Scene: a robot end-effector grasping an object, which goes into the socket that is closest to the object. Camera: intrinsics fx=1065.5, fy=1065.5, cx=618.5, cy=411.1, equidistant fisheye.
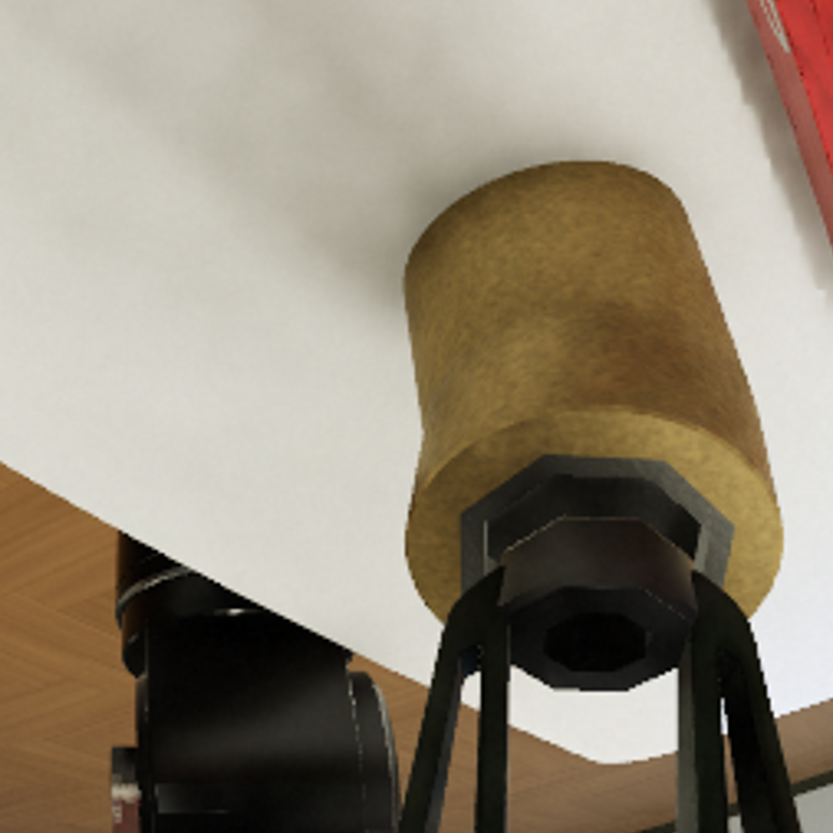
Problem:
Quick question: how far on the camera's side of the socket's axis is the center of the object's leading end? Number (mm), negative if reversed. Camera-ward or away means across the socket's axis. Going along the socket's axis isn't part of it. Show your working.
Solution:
Leading end at (595, 574), socket at (594, 561)
Gap along the axis ≈ 4.4 mm
Pushed straight in, it lands at (594, 551)
Its miss has a component of 10.7 px towards the camera
Scale that way ≈ 5.36 px/mm
Offset = 10.7 / 5.36 = 2.0 mm
Final answer: 2.0
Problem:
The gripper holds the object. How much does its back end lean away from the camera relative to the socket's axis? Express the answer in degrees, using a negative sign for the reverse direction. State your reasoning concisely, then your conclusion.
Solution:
If it were straight, the object would be seen about 45° from end-on
It's seen about 52° from end-on
Its back end leans 52 - 45 = 7° away from the camera, so its leading end points towards the camera
Final answer: 7
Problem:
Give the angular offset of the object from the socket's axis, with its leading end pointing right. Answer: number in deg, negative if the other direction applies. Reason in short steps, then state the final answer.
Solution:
Leading end at (595, 574)
10 mm back along its center line: (596, 637)
If it were straight, that would be at (596, 631)
The difference has a component of 0.4 px right
At about 8.08 px/mm, that's 0.4 / 8.08 = 0.0 mm
Its back end leans asin(0.0 / 10) = 0° that way
Final answer: 0
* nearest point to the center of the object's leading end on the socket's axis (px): (594, 585)
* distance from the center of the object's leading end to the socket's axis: 2.0 mm
